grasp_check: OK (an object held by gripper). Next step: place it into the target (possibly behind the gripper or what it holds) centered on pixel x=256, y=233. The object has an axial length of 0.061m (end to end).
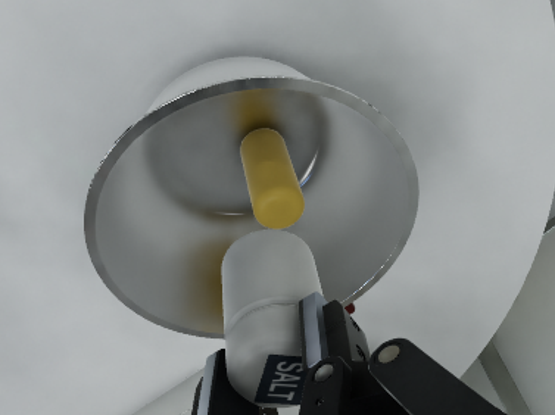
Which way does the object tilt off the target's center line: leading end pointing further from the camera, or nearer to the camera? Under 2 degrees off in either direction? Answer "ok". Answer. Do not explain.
Further
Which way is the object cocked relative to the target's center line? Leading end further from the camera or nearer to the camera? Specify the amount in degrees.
Further, 7 degrees
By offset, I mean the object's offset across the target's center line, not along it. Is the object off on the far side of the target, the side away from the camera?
No
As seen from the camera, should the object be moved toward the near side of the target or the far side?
far
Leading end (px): (267, 263)
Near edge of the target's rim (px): (226, 93)
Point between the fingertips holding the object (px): (279, 345)
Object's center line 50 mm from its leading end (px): (281, 357)
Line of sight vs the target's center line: 43 degrees
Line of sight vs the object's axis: 39 degrees
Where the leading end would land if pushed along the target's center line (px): (257, 220)
